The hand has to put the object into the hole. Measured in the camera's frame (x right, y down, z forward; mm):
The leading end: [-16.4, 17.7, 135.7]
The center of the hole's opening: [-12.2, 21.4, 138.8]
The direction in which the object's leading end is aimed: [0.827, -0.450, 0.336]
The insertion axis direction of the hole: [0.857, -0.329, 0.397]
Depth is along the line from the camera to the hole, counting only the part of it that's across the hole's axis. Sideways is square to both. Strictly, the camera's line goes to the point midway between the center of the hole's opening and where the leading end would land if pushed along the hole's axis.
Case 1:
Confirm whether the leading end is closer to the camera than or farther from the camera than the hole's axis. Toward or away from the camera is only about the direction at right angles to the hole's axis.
closer

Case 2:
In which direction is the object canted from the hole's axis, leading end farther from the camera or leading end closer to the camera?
closer

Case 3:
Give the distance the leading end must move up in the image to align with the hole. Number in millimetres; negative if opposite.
-4.8

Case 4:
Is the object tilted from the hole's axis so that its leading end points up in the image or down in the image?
up
